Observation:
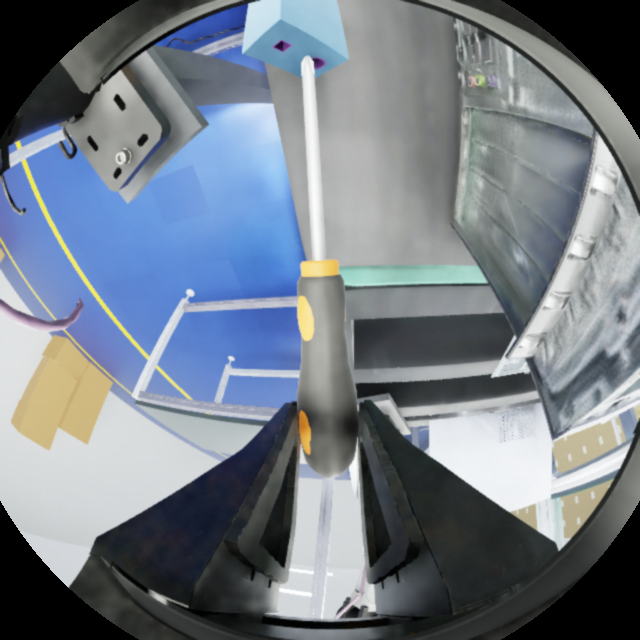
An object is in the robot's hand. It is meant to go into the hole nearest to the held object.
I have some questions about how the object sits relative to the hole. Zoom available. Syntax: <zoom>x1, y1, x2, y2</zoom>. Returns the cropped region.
<zoom>250, 30, 350, 130</zoom>
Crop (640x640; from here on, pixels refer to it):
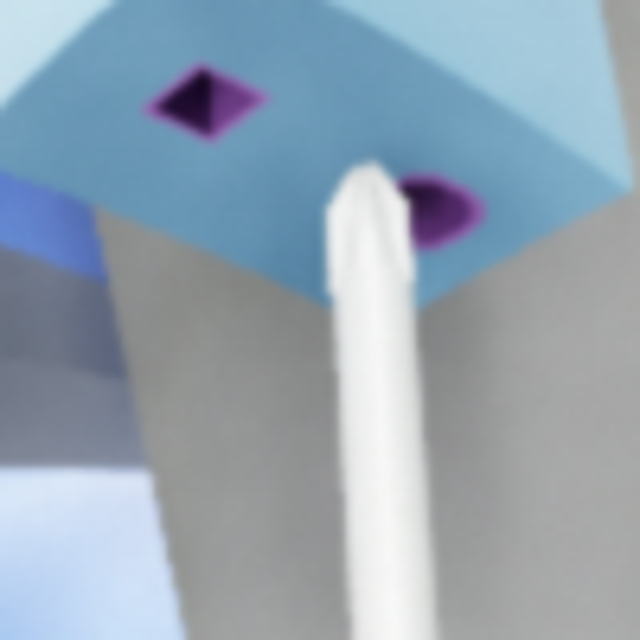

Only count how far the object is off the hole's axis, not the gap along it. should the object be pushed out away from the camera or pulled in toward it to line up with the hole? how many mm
pushed out away from the camera, 4.7 mm

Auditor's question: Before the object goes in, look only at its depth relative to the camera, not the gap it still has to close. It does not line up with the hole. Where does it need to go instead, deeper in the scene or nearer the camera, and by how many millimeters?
Deeper in the scene, 4.7 mm

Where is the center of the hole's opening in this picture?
(420, 213)

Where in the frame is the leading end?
(365, 171)

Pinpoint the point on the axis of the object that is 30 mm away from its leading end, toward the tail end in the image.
(388, 547)

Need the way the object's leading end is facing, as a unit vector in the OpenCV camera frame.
[-0.06, -0.97, -0.25]

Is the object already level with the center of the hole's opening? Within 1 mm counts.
yes

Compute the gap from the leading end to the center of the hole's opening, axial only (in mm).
0.2 mm

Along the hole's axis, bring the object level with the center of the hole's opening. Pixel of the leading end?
(365, 169)

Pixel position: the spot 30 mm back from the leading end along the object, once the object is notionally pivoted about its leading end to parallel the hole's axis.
(393, 542)
